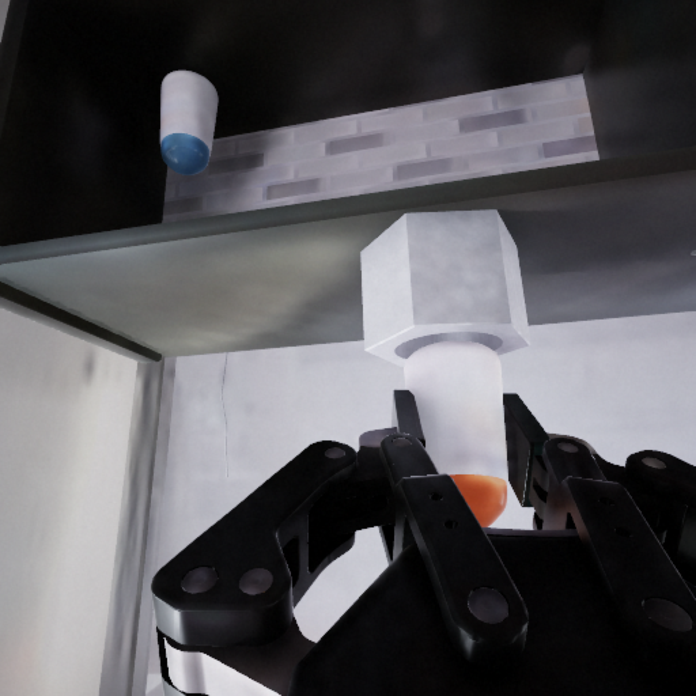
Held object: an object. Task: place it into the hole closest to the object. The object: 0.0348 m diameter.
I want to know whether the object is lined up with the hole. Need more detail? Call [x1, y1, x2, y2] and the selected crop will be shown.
[300, 260, 570, 530]
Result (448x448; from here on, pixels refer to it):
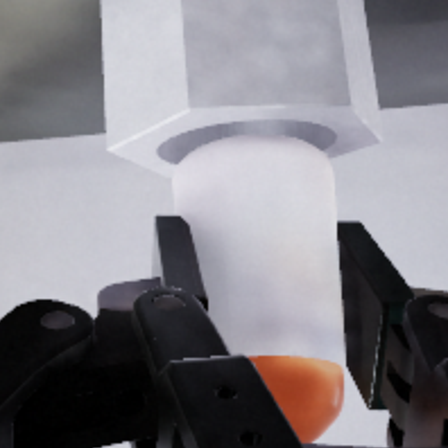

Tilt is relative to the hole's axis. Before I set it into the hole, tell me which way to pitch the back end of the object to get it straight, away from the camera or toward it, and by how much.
Away from the camera by 12°

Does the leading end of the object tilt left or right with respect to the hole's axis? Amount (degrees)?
Right, 1°
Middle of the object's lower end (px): (250, 165)
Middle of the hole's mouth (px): (244, 147)
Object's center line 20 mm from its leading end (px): (257, 249)
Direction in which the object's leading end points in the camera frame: [0.03, -0.89, 0.46]
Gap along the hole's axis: 4 mm
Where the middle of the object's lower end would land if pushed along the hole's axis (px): (248, 147)
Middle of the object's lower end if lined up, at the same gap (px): (246, 165)
